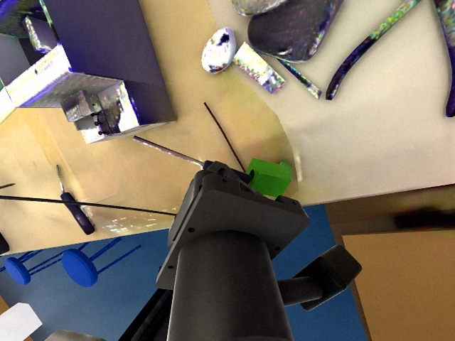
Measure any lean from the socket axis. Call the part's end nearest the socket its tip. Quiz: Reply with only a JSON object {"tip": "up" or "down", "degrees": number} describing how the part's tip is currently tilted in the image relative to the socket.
{"tip": "down", "degrees": 7.0}
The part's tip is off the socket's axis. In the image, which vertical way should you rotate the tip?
Up
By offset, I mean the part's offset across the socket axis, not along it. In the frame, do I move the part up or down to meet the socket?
up
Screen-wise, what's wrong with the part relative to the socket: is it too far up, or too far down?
It's too far down on the screen.
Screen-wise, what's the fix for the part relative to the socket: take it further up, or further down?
Take it further up on the screen.
